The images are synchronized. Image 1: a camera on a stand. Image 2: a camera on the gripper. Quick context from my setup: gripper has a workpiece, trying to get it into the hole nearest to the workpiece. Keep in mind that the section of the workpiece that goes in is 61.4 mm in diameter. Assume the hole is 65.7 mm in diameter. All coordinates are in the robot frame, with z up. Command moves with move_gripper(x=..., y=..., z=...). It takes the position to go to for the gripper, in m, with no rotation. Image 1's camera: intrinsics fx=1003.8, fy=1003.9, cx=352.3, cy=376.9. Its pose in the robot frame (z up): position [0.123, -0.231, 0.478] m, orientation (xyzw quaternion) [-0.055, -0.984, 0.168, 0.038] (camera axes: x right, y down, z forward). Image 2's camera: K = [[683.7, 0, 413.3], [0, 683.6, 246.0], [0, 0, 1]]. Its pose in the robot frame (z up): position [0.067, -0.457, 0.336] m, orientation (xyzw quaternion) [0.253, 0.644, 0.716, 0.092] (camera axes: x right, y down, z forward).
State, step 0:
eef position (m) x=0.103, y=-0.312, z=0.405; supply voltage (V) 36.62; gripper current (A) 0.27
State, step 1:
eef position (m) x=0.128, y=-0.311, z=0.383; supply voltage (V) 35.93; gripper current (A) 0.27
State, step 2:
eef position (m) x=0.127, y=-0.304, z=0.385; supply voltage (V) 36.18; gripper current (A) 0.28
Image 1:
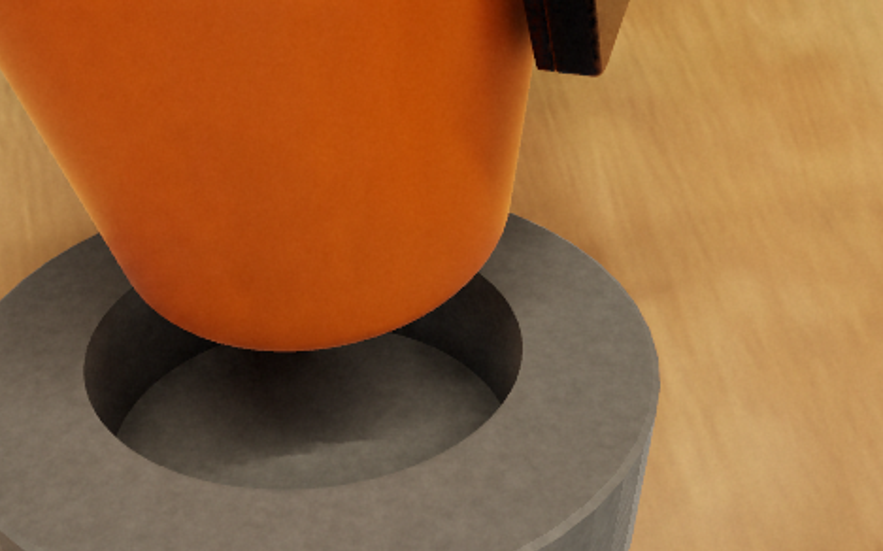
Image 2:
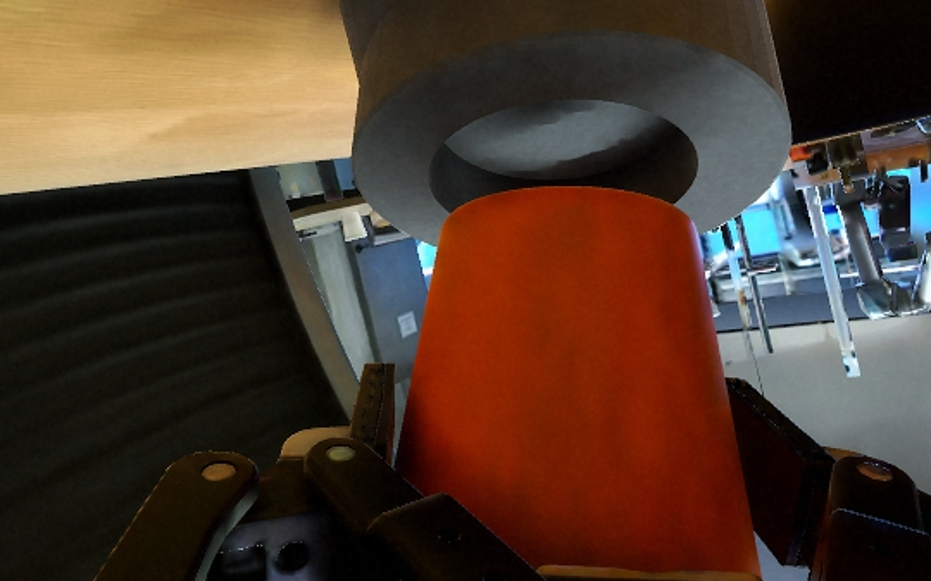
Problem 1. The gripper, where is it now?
x=0.127, y=-0.304, z=0.385
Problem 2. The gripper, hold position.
move_gripper(x=0.127, y=-0.304, z=0.385)
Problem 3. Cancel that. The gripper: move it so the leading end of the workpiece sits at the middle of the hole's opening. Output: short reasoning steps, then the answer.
Now at x=0.127, y=-0.304, z=0.385
Move by x=0.003, y=0.014, z=-0.009
x: 0.127 + 0.003 = 0.130
y: -0.304 + 0.014 = -0.290
z: 0.385 - 0.009 = 0.376
=> move_gripper(x=0.130, y=-0.290, z=0.376)
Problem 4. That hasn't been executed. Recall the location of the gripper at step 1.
x=0.128, y=-0.311, z=0.383
